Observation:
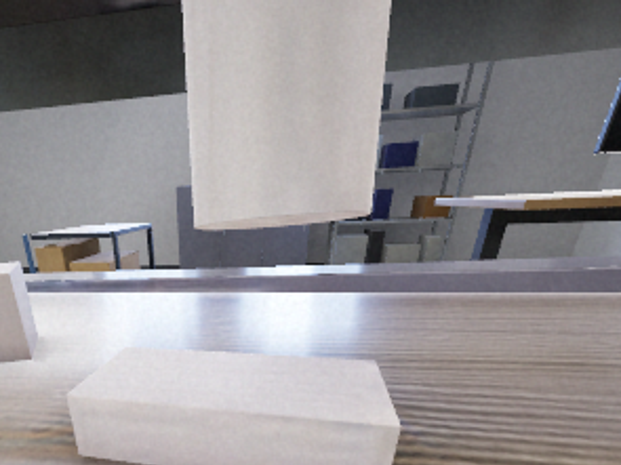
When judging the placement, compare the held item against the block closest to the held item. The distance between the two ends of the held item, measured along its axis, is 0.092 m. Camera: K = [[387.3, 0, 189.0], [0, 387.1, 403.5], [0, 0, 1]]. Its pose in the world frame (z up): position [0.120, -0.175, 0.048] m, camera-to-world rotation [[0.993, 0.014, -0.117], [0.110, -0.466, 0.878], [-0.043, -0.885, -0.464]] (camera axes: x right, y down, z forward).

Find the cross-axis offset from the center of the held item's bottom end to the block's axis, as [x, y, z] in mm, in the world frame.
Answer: [-8.5, -1.8, 0.0]

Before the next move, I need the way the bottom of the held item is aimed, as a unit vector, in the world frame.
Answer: [0.03, -0.11, -0.99]

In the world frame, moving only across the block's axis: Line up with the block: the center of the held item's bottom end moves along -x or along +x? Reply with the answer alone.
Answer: -x

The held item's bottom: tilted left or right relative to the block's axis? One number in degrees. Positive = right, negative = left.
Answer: 2.2

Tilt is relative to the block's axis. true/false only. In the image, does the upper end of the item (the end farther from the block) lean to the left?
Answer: true

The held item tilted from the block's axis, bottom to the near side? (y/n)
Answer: Yes

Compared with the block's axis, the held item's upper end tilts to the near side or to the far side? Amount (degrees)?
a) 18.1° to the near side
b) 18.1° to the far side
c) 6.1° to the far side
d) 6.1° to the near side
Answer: c

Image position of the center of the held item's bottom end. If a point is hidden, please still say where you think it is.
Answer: (278, 222)

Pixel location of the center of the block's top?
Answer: (229, 376)

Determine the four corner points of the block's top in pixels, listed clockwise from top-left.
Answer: (64, 394), (125, 345), (376, 359), (402, 426)

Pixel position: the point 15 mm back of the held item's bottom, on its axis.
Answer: (280, 120)

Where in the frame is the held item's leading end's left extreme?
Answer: (195, 228)

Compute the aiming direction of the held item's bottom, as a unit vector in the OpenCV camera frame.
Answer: [0.06, 0.93, 0.36]

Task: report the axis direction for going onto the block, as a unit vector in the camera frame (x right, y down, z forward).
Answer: [0.04, 0.88, 0.46]

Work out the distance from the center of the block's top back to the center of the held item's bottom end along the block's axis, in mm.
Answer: 28.9 mm

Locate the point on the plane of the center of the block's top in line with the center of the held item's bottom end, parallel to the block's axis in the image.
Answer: (269, 373)
